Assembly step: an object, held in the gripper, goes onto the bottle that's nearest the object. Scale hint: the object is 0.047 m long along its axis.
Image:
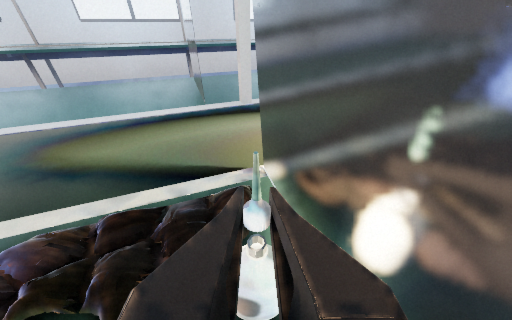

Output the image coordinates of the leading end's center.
[256, 220]
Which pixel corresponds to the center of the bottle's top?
[256, 242]
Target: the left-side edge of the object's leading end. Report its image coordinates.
[242, 220]
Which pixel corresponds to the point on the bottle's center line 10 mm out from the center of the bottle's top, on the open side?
[256, 232]
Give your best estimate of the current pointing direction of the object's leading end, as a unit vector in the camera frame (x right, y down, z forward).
[0.01, 0.83, 0.56]
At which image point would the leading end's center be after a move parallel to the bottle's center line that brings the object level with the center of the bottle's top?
[257, 238]
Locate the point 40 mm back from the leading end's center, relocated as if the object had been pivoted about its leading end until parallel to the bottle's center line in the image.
[256, 164]
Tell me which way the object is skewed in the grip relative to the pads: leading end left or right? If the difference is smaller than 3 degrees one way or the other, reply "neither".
neither
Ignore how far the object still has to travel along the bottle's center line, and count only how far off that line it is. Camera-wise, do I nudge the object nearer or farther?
nearer
